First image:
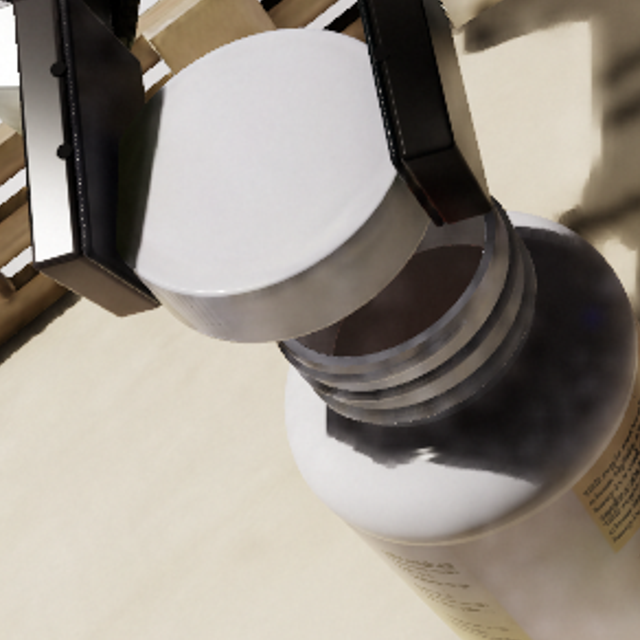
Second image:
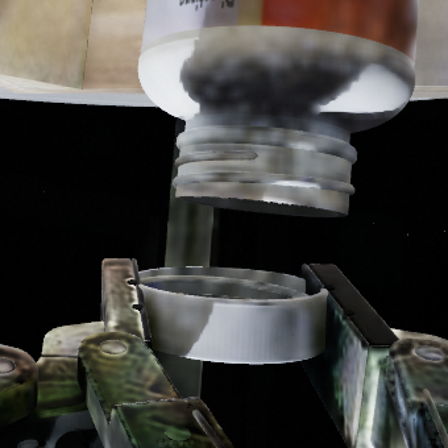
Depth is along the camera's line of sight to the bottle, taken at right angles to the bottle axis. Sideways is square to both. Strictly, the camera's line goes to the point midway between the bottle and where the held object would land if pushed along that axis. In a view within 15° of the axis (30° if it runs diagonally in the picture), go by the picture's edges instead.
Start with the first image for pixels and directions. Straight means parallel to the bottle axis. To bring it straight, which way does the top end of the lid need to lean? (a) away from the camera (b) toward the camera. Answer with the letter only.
a
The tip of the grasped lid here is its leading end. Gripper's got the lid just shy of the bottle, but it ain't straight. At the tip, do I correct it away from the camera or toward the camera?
Toward
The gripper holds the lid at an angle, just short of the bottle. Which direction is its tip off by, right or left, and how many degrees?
Left, 2 degrees
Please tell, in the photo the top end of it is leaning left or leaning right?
right
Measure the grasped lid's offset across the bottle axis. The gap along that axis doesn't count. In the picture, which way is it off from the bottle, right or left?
left
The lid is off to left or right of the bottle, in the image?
Left
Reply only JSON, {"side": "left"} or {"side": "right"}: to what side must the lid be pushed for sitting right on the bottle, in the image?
{"side": "right"}
